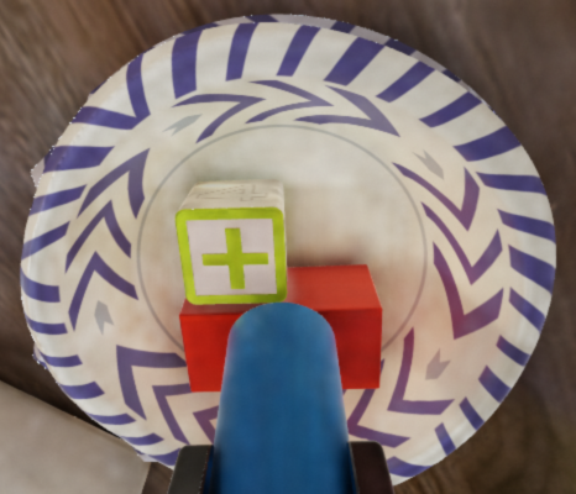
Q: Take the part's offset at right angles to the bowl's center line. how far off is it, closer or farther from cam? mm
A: farther, 6 mm

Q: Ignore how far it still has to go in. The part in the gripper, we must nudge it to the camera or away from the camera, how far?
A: To the camera, 6 mm.

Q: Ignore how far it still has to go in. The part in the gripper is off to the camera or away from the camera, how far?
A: Away from the camera, 6 mm.

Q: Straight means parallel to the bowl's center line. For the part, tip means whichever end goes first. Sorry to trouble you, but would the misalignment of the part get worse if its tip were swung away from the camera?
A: No

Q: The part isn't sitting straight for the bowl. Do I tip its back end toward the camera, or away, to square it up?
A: Toward

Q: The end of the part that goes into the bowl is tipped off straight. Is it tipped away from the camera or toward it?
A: toward
